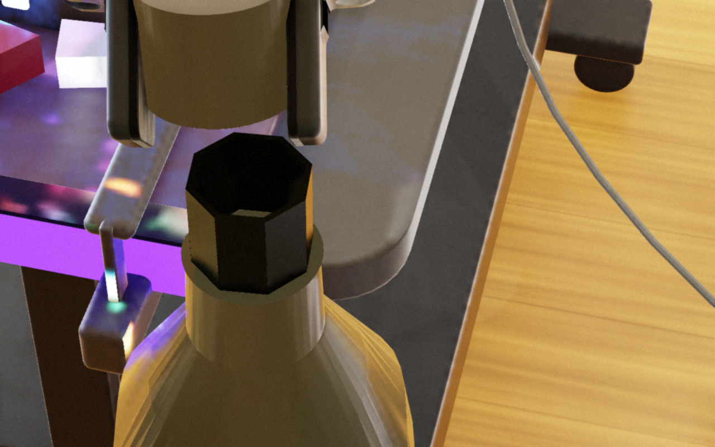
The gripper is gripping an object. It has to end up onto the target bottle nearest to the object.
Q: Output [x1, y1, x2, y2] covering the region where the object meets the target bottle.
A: [0, 0, 400, 400]
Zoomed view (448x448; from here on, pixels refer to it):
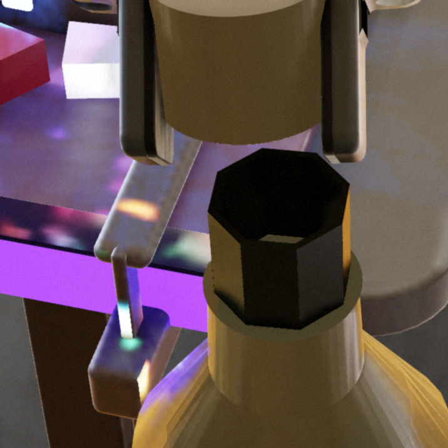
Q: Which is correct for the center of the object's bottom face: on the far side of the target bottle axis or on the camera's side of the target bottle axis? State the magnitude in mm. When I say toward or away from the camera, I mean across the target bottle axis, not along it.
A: 9.3 mm to the far side
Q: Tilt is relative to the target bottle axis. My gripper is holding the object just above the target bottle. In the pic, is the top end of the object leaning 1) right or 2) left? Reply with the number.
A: 2
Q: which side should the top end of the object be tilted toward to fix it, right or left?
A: right
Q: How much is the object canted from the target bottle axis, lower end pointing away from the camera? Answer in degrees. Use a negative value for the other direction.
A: -14
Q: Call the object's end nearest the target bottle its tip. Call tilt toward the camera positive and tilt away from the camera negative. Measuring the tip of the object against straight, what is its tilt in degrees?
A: +14°
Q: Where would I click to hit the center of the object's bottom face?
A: (249, 101)
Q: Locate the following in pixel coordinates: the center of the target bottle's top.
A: (279, 197)
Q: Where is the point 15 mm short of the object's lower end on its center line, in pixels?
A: (242, 27)
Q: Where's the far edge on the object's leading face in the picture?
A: (247, 59)
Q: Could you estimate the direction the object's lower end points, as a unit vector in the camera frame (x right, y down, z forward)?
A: [0.04, 0.83, 0.55]
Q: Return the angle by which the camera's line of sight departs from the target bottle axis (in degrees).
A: 44
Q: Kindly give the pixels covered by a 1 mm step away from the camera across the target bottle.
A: 3.9
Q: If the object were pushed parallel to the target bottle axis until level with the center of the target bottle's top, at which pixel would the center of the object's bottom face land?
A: (252, 163)
